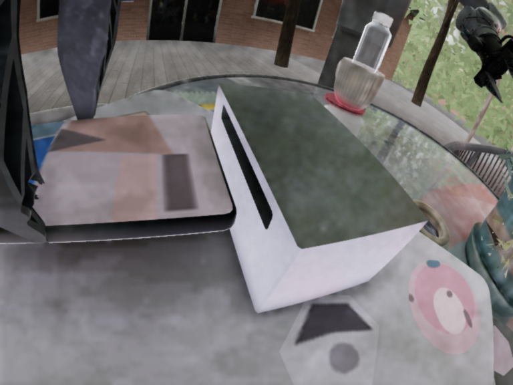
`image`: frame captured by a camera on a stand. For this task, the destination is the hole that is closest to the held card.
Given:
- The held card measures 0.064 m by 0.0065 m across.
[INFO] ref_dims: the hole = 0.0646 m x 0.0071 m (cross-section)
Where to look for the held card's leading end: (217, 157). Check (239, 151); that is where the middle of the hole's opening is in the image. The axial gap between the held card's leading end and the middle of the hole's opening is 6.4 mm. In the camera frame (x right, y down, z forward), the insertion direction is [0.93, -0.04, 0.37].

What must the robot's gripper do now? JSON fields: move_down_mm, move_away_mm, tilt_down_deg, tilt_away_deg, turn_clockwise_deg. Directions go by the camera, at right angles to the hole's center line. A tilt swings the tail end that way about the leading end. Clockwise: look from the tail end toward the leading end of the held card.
{"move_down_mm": -2.3, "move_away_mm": -7.3, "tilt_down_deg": -1, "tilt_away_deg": 0, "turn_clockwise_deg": 2}
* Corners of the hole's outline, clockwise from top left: (223, 103), (273, 214), (266, 231), (221, 117)
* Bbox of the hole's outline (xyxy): [221, 103, 273, 231]
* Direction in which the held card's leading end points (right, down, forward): [0.93, -0.06, 0.36]
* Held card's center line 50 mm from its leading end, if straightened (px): (82, 162)
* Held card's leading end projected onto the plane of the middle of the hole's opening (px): (233, 157)
